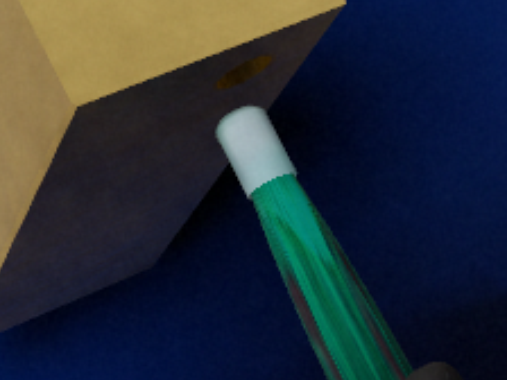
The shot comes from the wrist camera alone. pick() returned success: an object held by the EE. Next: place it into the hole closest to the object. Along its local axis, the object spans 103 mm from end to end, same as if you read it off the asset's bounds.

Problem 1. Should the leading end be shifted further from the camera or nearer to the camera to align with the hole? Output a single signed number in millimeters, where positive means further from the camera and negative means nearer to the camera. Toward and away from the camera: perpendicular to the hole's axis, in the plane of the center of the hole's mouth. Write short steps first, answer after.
Leading end at [235, 113], hole at [243, 72]
Gap along the axis ≈ 5.9 mm
Pushed straight in, it lands at [208, 63]
Its miss has a component of 25.0 px nearer to the camera
Scale that way ≈ 2.6 px/mm
Offset = 25.0 / 2.6 = 9.6 mm
Answer: +9.6
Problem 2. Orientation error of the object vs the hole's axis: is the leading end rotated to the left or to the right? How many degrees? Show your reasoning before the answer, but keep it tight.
Leading end at [235, 113]
20 mm back along its center line: [327, 292]
If it were straight, that would be at [331, 291]
The difference has a component of 4.0 px to the left
At about 10.47 px/mm, that's 4.0 / 10.47 = 0.4 mm
Its rear end leans asin(0.4 / 20) = 1° that way, so its leading end points to the right
Answer: Right, 1 degree
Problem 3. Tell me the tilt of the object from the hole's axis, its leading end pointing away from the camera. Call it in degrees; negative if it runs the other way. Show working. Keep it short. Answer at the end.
If it were straight, the object would be seen about 76° from end-on
It's seen about 74° from end-on
Its rear end leans 76 - 74 = 2° nearer to the camera, so its leading end points further from the camera
Answer: +2
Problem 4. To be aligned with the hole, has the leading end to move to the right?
Yes
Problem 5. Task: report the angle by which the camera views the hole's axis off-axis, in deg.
75 degrees
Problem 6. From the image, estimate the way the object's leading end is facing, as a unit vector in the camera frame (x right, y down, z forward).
[-0.42, -0.86, 0.29]
